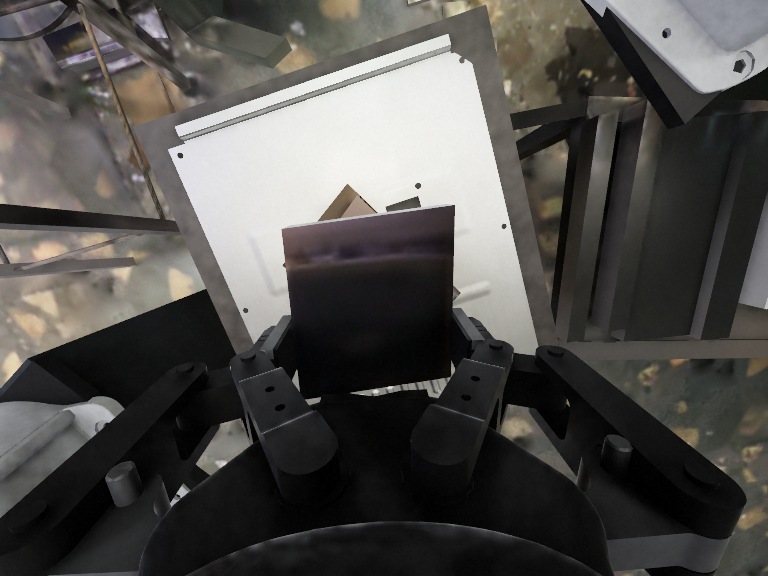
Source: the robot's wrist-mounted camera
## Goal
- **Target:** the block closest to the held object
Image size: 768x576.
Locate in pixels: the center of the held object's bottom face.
[371, 299]
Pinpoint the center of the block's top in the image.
[371, 288]
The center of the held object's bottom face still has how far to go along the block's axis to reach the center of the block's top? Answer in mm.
Unclear when looking along the axis: about 47 to 68 mm. A side view would help.
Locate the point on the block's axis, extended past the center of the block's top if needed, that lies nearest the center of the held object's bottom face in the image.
[371, 308]
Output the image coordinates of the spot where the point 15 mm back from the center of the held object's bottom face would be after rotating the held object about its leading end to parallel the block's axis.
[371, 307]
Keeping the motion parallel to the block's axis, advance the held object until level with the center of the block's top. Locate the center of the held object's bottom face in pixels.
[371, 280]
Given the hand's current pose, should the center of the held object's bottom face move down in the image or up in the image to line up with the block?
down
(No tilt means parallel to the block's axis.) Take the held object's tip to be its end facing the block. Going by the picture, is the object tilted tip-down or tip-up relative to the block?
tip-up
